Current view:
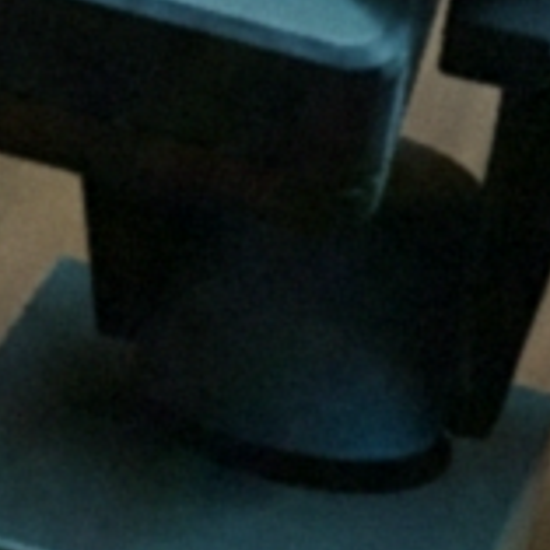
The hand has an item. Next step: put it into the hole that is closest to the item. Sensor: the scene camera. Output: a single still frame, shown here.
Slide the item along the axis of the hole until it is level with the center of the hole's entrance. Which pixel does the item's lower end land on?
(276, 420)
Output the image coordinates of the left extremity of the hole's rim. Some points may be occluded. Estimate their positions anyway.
(136, 382)
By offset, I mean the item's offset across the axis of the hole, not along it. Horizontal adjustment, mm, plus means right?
1.8 mm
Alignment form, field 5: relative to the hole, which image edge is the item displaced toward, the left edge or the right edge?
Left edge
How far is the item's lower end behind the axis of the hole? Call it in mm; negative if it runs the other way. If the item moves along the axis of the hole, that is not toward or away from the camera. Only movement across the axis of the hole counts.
-1.0
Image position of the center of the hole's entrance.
(294, 420)
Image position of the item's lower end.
(281, 400)
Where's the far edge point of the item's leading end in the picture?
(292, 355)
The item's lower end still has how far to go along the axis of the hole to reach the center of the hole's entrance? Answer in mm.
2.3 mm
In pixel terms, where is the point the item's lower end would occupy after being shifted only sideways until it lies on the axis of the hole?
(299, 400)
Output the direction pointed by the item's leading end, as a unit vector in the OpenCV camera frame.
[-0.22, 0.93, 0.29]
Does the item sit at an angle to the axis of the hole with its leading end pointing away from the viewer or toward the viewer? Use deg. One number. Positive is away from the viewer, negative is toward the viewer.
-5
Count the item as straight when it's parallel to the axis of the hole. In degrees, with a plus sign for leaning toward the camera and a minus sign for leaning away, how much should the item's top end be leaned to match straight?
+5°
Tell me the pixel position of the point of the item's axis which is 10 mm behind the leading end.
(303, 307)
